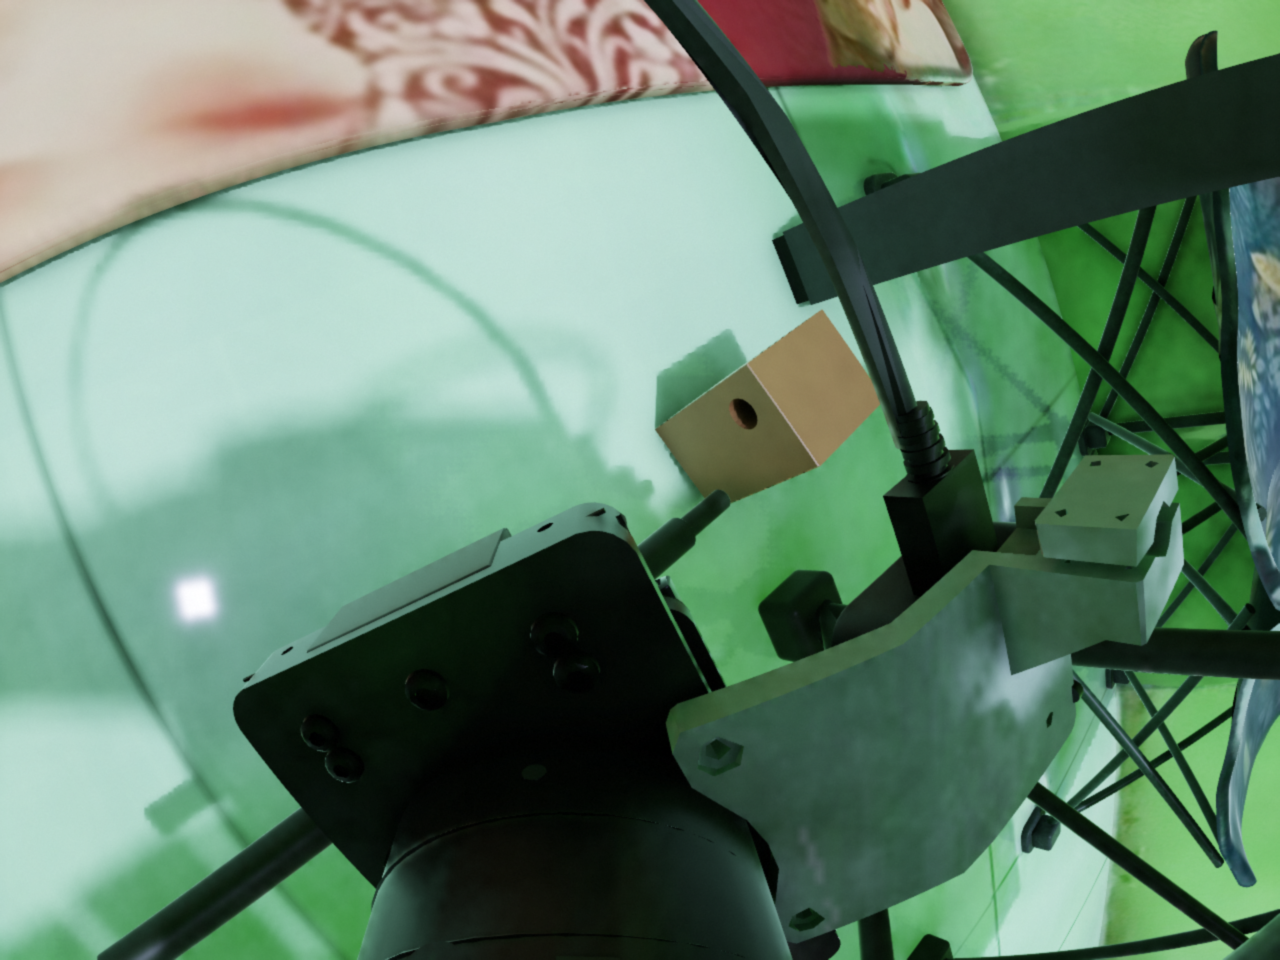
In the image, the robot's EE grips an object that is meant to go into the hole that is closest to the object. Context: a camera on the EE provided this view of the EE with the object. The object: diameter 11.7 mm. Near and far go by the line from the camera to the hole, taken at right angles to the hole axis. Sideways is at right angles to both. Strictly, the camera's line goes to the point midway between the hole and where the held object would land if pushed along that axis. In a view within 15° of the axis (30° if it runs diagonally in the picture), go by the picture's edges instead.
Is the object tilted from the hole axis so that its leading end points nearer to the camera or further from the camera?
Further

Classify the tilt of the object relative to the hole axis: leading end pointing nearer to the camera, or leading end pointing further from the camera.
Further

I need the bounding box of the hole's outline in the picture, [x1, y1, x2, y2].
[729, 398, 757, 429]

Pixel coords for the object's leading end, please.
(722, 498)

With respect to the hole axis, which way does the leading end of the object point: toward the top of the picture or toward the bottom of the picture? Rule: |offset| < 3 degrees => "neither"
neither

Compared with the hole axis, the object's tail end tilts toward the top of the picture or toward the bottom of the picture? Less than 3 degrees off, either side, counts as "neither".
neither

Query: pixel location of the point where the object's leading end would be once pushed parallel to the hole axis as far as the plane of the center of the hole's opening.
(766, 458)

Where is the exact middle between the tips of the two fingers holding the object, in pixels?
(575, 617)

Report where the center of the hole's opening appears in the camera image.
(743, 414)

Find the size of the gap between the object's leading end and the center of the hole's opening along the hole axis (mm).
26.3 mm

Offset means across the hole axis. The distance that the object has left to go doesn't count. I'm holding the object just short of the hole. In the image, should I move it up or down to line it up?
up
